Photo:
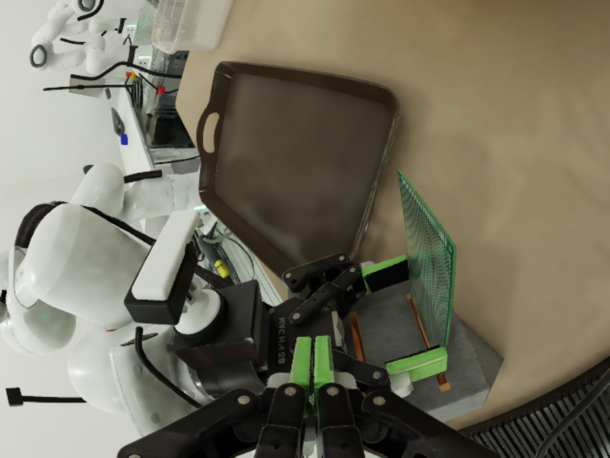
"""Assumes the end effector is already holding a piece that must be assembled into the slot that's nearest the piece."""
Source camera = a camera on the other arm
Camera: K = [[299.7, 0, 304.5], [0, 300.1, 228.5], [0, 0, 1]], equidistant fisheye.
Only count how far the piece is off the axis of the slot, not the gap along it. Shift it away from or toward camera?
Toward

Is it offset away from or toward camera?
Away

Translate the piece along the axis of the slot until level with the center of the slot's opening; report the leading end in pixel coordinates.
[425, 333]

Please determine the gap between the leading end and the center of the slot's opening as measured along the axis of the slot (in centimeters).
0.10 cm

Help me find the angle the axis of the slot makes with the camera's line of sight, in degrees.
31°

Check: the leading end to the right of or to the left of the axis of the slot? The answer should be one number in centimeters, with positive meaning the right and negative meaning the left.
-0.06

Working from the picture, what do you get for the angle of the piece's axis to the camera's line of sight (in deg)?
33°

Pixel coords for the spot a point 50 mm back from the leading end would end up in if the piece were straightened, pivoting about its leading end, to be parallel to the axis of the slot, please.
[421, 292]

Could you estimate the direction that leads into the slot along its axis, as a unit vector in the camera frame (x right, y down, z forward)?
[0.35, 0.77, 0.54]

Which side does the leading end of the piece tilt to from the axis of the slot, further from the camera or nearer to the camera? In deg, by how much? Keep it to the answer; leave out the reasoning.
Nearer, 1°

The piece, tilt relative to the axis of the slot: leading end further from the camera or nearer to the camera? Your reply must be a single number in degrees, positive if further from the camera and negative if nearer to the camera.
-1

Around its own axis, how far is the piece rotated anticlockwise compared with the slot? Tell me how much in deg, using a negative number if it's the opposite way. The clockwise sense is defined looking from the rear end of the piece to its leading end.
0

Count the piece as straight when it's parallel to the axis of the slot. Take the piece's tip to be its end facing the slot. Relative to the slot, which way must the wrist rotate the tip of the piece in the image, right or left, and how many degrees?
Right, 4 degrees

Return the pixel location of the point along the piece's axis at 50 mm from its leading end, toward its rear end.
[426, 291]

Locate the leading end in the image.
[425, 332]

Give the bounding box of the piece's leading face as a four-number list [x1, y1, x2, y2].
[410, 296, 442, 376]

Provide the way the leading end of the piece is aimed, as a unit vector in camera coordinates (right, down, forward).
[0.28, 0.79, 0.54]

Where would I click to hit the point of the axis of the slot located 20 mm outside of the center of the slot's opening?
[425, 323]

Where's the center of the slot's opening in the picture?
[426, 337]

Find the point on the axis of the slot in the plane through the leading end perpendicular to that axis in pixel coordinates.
[426, 336]
